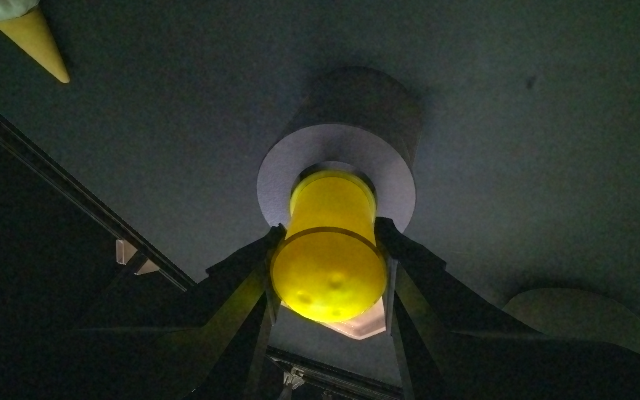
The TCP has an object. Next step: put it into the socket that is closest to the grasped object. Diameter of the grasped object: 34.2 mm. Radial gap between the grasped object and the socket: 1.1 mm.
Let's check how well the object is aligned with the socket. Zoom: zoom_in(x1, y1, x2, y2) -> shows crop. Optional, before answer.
zoom_in(190, 70, 480, 360)
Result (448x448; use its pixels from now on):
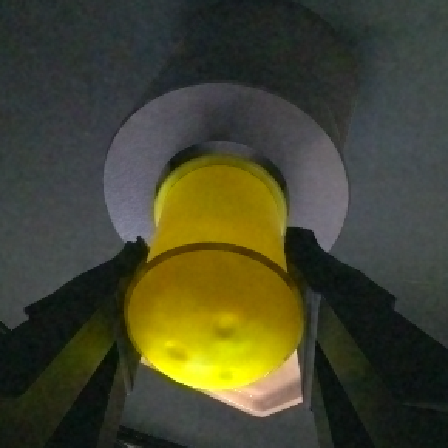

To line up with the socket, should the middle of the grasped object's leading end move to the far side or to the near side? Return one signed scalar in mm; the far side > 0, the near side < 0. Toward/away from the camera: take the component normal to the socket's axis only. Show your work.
Leading end at [220, 214], socket at [221, 202]
Gap along the axis ≈ 5.5 mm
Pushed straight in, it lands at [222, 203]
Its miss has a component of 0.7 px to the far side
Scale that way ≈ 3.11 px/mm
Offset = 0.7 / 3.11 = 0.2 mm
Answer: -0.2

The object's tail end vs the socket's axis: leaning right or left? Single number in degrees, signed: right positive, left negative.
4

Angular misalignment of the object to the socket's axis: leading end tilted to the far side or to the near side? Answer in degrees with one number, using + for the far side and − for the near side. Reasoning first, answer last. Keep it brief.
Leading end at [220, 214]
30 mm back along its center line: [215, 284]
If it were straight, that would be at [204, 295]
The difference has a component of 11.8 px to the near side
At about 3.59 px/mm, that's 11.8 / 3.59 = 3.3 mm
Its tail end leans asin(3.3 / 30) = 6° that way, so its leading end points to the far side
Answer: 6
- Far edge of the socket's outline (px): [211, 254]
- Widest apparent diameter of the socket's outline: 135 px
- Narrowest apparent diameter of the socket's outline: 113 px
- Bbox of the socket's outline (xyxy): [155, 140, 290, 255]
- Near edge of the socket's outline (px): [233, 142]
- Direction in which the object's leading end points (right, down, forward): [0.07, -0.45, 0.89]
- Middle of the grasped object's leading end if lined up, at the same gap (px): [219, 213]
